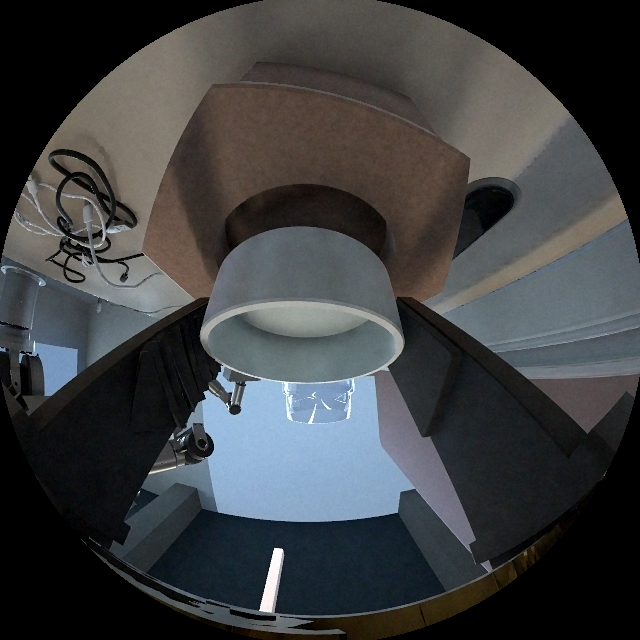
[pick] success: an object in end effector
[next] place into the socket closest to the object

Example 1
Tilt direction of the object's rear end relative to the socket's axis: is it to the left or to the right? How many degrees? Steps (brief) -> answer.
Leading end at [303, 294]
20 mm back along its center line: [301, 339]
If it were straight, that would be at [302, 340]
The difference has a component of 1.0 px to the left
At about 2.81 px/mm, that's 1.0 / 2.81 = 0.4 mm
Its rear end leans asin(0.4 / 20) = 1° that way, so its leading end points to the right
Final answer: 1° left
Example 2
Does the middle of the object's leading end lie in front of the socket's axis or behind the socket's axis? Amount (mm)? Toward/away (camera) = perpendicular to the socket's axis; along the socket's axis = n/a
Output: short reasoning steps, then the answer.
Leading end at [303, 294], socket at [304, 267]
Gap along the axis ≈ 8.1 mm
Pushed straight in, it lands at [303, 279]
Its miss has a component of 12.1 px away from the viewer
Scale that way ≈ 1.61 px/mm
Offset = 12.1 / 1.61 = 7.5 mm
Final answer: 7.5 mm behind
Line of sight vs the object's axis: 53°
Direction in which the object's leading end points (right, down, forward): [-0.01, -0.86, 0.51]
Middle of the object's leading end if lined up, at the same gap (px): [304, 282]
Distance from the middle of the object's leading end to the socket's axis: 7.6 mm
